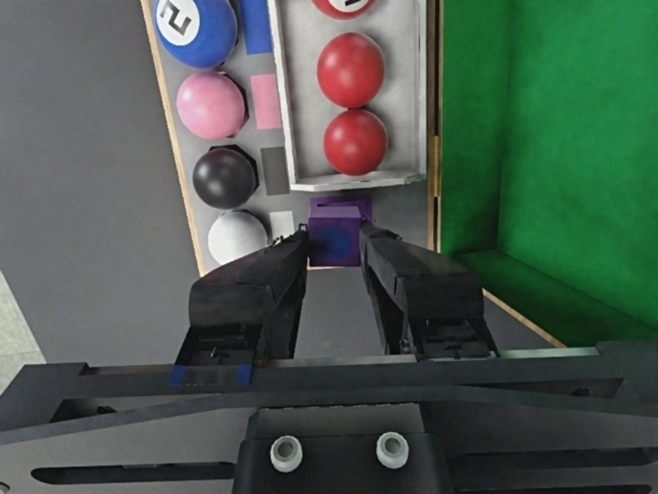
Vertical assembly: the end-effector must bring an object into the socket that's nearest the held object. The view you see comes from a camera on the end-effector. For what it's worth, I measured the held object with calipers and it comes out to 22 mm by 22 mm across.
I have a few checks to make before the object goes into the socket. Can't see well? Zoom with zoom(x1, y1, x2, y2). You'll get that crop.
zoom(270, 170, 380, 280)
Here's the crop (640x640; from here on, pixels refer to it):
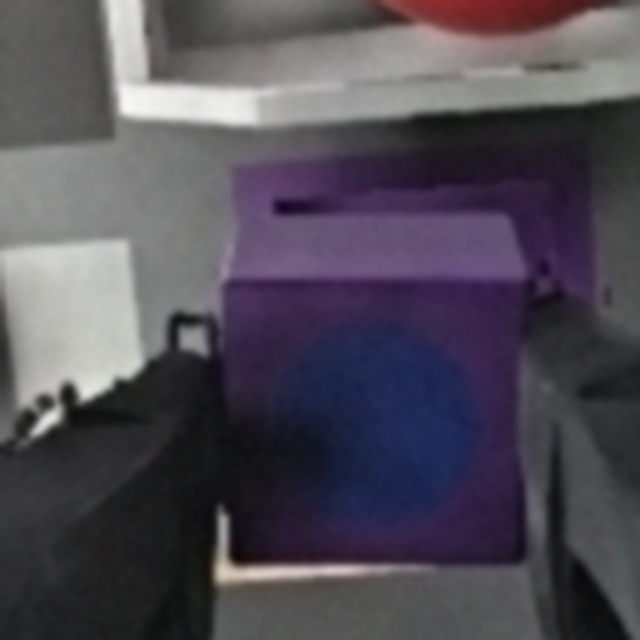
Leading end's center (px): [373, 345]
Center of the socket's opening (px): [421, 324]
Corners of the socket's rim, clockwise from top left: [272, 198], [554, 181], [564, 446], [293, 461]
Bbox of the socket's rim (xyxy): [272, 181, 564, 461]
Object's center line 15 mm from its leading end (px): [375, 398]
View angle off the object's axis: 15 deg
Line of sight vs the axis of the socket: 16 deg
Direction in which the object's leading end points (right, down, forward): [0.01, -0.31, 0.95]
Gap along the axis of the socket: 21.2 mm
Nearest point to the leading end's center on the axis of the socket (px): [423, 397]
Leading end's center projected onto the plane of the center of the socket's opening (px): [376, 278]

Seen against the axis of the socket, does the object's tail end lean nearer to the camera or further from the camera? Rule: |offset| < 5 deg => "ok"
ok

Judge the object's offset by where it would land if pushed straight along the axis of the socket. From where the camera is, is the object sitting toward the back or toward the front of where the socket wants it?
front

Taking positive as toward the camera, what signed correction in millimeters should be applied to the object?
-4.4 mm

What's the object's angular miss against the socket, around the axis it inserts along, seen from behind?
3 degrees clockwise

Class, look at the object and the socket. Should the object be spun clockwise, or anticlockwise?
anticlockwise

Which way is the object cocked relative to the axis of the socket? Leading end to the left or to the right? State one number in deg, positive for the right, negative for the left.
-1

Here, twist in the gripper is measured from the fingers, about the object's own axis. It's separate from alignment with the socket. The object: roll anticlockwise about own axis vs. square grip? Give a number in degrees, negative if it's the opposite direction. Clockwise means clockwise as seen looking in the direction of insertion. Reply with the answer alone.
-2
